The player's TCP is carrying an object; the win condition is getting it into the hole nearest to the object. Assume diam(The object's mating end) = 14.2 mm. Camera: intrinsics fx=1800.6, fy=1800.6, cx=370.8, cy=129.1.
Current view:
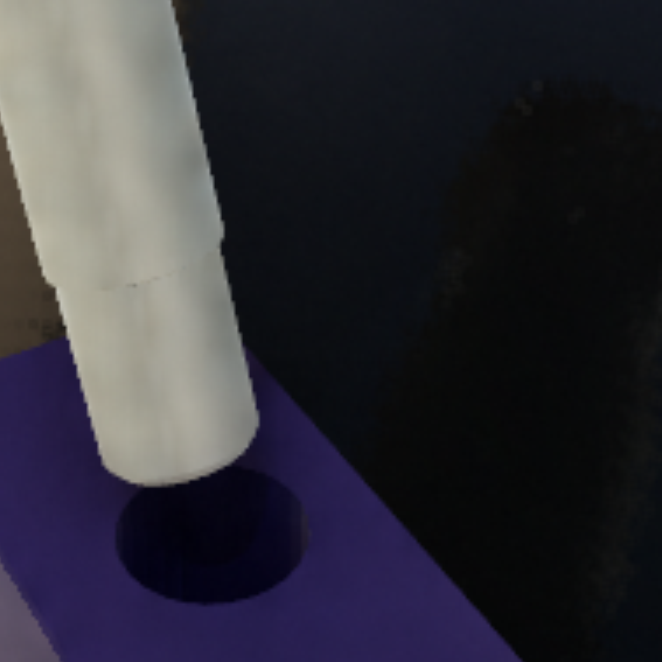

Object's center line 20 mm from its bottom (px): (125, 219)
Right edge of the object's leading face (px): (261, 431)
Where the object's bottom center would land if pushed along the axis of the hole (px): (184, 494)
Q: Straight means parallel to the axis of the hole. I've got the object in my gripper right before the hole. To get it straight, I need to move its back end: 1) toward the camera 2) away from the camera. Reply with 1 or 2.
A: 1
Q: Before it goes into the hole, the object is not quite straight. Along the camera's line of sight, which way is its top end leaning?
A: Away from the camera
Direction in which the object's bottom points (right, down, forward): [0.19, 0.94, 0.30]
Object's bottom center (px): (183, 449)
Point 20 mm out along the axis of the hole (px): (208, 333)
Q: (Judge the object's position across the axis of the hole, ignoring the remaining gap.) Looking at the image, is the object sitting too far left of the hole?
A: Yes
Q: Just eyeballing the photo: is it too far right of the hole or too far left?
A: It's too far left.
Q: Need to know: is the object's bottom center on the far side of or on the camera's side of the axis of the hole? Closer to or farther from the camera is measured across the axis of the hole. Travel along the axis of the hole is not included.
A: Far side
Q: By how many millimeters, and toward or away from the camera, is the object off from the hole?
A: 4.4 mm away from the camera.
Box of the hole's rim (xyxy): [115, 465, 309, 603]
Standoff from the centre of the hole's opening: 4.9 mm
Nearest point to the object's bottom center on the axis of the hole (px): (211, 485)
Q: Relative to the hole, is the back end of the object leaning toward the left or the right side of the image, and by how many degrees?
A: Toward the left side, 11 degrees
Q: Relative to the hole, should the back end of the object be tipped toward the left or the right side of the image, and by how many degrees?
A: Toward the right side, 11 degrees
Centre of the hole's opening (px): (212, 531)
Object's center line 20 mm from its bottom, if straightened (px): (176, 245)
